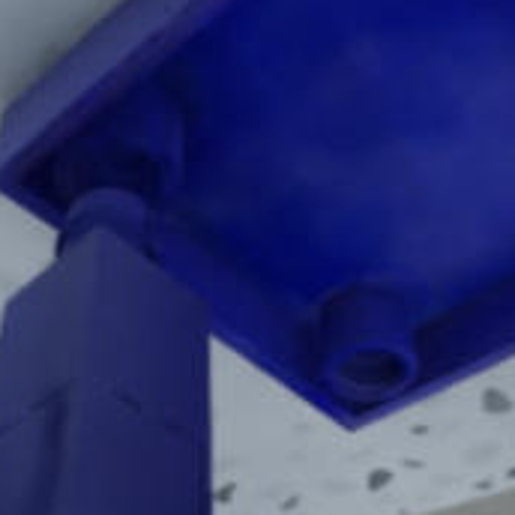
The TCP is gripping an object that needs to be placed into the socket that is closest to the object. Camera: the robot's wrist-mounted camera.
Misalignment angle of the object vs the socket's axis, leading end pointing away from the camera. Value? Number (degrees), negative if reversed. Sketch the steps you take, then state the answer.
Leading end at x=112, y=223
50 mm back along its center line: x=98, y=395
If it were straight, that would be at x=93, y=406
The difference has a component of 11.2 px toward the camera
At about 2.99 px/mm, that's 11.2 / 2.99 = 3.7 mm
Its rear end leans asin(3.7 / 50) = 4° that way, so its leading end points away from the camera
Answer: 4
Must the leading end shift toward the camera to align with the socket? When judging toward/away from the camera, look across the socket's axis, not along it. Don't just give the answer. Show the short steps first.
Leading end at x=112, y=223, socket at x=117, y=182
Gap along the axis ≈ 29.3 mm
Pushed straight in, it lands at x=120, y=142
Its miss has a component of 40.2 px toward the camera
Scale that way ≈ 2.98 px/mm
Offset = 40.2 / 2.98 = 13.5 mm
Answer: no
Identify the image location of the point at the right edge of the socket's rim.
x=165, y=187
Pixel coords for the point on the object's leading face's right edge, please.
x=158, y=227
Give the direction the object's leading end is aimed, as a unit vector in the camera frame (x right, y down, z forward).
[0.09, -0.74, 0.66]
